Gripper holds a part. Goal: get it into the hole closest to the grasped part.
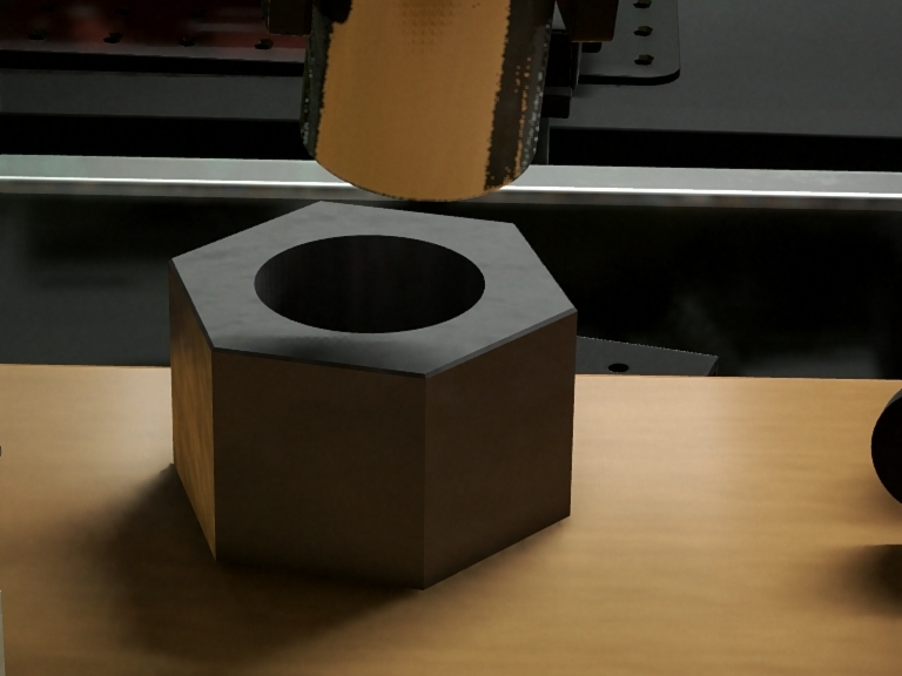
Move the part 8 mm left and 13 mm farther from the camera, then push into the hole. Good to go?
No. Tilt the part's top 5° left and 9° farther from the camera, pivoting on its lower end. Then make that move, and slide it straight in.
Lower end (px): (417, 140)
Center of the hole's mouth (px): (369, 282)
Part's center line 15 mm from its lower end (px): (425, 59)
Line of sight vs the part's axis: 59°
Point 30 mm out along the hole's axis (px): (370, 116)
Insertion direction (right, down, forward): [-0.01, 0.90, 0.44]
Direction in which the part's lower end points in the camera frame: [-0.10, 0.82, 0.57]
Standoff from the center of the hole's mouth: 31 mm
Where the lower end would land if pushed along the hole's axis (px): (415, 316)
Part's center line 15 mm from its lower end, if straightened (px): (418, 52)
